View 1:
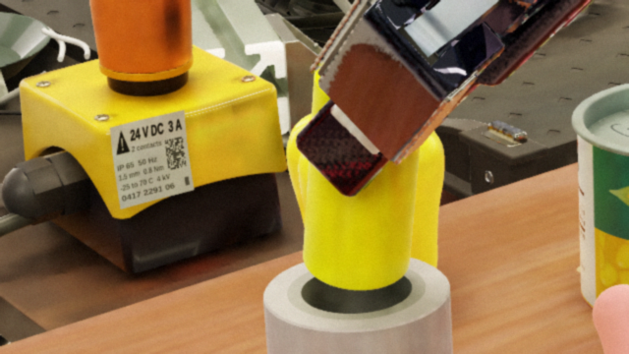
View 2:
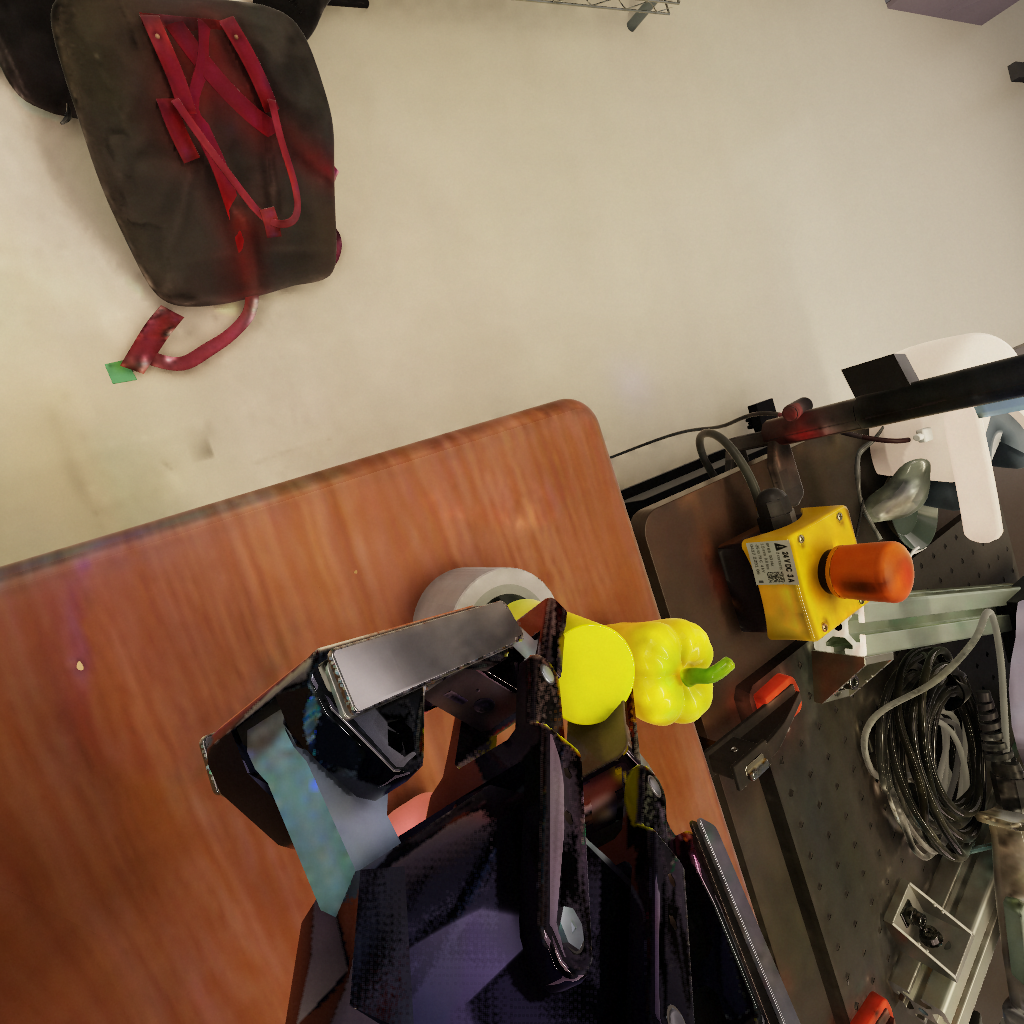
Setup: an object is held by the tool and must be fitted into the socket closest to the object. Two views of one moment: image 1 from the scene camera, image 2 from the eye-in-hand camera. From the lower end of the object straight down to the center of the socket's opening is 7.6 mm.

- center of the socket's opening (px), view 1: [356, 289]
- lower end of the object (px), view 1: [356, 259]
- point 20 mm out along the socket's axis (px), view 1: [352, 222]
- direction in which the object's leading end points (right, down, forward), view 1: [-0.05, 0.83, 0.55]
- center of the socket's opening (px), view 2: [508, 632]
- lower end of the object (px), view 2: [525, 636]
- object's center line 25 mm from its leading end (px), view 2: [549, 650]
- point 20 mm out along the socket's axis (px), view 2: [536, 638]
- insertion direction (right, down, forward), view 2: [-0.50, 0.08, 0.86]
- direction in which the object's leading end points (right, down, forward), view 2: [-0.30, 0.02, 0.95]
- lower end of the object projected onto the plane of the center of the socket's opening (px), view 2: [515, 634]
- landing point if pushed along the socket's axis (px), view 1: [357, 284]

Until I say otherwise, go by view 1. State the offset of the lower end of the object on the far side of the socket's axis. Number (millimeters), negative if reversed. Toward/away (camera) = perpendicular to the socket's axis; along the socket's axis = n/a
3.2

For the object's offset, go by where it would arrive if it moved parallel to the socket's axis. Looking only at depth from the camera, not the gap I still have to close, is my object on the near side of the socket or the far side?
It's on the far side.

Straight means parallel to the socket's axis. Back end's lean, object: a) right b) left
a

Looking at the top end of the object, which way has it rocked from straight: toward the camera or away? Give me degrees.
Toward the camera, 11°

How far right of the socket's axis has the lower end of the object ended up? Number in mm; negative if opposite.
0.4

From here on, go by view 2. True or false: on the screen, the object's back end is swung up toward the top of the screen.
False

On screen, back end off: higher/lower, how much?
Lower, 6°
